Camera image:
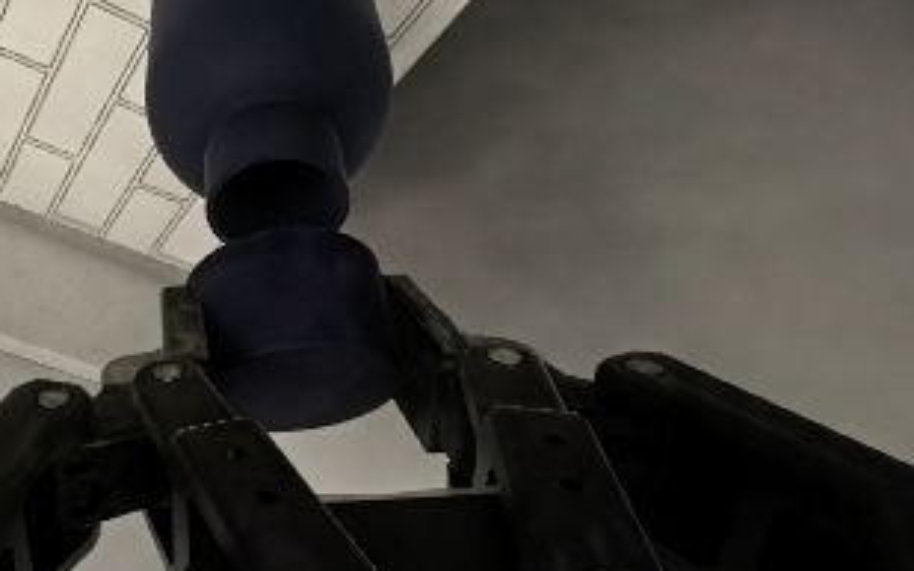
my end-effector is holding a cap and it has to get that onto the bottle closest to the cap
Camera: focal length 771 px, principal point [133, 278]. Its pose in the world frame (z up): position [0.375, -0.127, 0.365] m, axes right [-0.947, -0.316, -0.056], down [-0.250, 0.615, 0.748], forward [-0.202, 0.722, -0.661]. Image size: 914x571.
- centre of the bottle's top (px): [276, 209]
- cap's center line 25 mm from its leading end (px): [296, 385]
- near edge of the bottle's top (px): [271, 153]
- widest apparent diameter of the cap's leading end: 196 px
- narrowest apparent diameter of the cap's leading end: 100 px
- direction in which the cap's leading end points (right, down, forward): [-0.04, -0.84, 0.54]
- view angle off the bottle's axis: 44°
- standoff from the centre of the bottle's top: 31.7 mm
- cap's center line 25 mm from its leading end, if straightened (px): [288, 375]
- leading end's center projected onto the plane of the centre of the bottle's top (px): [270, 185]
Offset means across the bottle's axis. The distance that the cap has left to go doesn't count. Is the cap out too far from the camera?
No
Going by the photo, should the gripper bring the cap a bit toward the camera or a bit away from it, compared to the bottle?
A bit away from the camera, 8.2 mm.
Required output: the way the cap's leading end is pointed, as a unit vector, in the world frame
[0.14, -0.12, -0.98]
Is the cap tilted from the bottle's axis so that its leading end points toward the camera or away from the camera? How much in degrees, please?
toward, 10°
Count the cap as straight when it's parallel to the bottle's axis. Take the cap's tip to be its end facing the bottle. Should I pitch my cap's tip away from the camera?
Yes.
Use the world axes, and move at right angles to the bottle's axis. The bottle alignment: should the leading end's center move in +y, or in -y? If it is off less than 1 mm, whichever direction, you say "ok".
+y
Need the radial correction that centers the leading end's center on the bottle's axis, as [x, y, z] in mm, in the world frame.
[-4.9, 6.6, 0.0]
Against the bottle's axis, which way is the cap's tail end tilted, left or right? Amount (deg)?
right, 3°
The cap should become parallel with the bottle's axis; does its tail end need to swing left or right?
left
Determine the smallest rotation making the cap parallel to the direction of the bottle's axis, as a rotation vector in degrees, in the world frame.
[7, 8, 0]
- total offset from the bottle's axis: 8.2 mm
